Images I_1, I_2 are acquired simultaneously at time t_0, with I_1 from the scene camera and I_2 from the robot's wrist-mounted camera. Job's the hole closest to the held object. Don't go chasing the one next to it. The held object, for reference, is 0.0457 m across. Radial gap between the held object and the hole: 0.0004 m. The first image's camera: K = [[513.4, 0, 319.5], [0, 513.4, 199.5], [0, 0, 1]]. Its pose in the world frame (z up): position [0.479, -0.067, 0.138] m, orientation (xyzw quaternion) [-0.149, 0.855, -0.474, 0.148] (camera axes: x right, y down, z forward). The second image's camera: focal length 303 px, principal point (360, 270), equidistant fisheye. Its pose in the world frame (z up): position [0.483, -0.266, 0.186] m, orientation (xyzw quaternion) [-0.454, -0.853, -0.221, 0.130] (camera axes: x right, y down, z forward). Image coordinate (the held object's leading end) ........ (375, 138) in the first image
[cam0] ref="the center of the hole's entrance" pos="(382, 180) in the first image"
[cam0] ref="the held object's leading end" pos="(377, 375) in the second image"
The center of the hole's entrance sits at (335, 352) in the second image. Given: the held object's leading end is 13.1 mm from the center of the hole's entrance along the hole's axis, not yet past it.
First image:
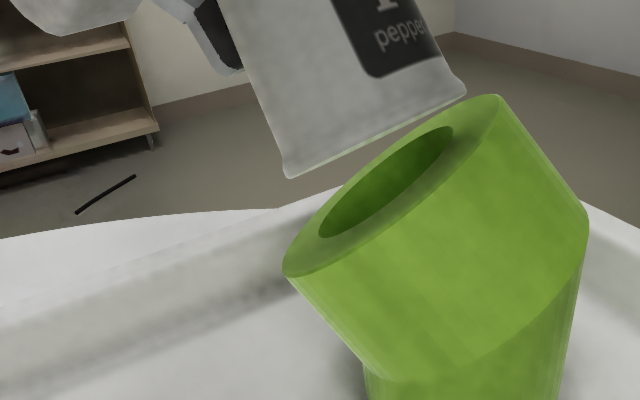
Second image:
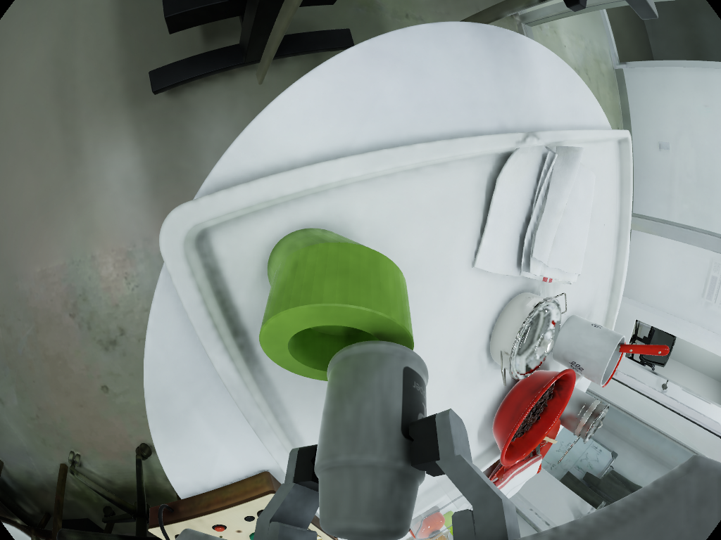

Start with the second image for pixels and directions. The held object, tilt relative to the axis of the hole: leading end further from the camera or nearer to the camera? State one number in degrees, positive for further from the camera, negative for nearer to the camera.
16
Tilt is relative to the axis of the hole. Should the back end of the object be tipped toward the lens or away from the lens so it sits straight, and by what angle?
Away from the lens, 16°
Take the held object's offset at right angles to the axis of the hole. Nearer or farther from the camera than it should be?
nearer
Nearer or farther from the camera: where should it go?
farther
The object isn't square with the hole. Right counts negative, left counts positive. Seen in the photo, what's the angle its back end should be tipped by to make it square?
-6°
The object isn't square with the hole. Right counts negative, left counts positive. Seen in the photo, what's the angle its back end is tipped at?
6°
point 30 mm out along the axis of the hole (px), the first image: (312, 96)
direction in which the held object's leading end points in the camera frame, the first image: [0.43, 0.90, 0.04]
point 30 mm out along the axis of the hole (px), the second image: (332, 411)
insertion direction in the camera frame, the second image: [0.00, -0.71, 0.70]
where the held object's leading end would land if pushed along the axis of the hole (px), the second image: (376, 351)
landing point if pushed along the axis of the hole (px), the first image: (409, 180)
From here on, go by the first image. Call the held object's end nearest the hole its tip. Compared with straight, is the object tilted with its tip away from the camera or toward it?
It's tilted with its tip toward the camera.
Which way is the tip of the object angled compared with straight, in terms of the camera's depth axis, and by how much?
Toward the camera, 9°
